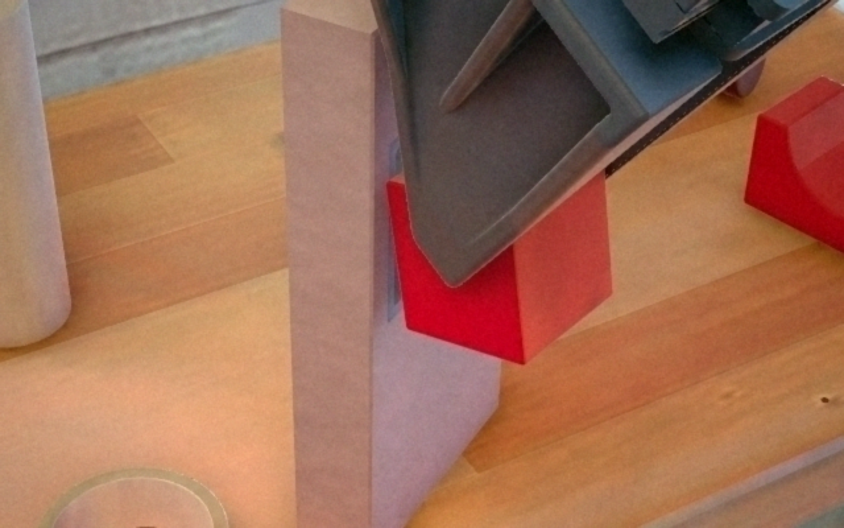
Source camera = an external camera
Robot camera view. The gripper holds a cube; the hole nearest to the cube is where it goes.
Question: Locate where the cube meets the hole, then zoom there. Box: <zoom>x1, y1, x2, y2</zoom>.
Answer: <zoom>210, 0, 700, 490</zoom>
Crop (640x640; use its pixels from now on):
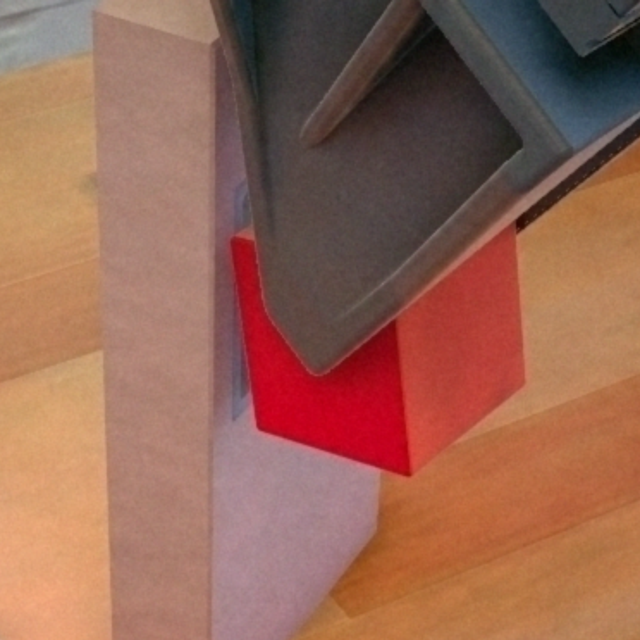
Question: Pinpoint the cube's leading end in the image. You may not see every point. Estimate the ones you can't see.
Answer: [304, 293]
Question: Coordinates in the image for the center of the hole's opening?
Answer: [297, 245]
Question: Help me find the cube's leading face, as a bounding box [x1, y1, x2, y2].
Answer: [226, 157, 374, 431]
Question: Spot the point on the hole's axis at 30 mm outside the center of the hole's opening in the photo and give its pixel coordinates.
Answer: [482, 306]
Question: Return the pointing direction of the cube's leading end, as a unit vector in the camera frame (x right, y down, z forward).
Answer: [-0.77, -0.23, 0.60]
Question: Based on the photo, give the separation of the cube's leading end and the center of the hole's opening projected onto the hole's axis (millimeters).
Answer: 6 mm
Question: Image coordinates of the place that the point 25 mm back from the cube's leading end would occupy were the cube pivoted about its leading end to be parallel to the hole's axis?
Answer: [461, 346]
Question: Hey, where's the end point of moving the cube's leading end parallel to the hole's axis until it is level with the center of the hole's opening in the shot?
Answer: [269, 281]
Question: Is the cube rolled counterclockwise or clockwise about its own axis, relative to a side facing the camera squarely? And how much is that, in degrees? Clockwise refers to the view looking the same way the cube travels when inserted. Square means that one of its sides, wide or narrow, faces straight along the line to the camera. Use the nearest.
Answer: counterclockwise, 35 deg
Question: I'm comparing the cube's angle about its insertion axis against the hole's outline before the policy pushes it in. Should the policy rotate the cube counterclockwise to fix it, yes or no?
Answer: Yes.
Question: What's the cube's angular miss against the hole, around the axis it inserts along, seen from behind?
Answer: 2 degrees clockwise
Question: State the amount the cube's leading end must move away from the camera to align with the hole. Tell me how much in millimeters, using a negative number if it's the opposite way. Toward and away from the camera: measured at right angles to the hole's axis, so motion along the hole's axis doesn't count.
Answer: 6
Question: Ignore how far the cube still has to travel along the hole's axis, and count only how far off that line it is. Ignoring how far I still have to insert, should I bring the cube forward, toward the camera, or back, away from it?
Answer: I should bring it back.
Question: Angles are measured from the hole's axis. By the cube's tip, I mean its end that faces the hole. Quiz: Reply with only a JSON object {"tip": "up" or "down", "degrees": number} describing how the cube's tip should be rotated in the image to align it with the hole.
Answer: {"tip": "up", "degrees": 3}
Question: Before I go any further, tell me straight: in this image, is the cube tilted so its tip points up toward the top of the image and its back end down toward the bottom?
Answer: No
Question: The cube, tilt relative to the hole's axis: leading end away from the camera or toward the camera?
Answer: away
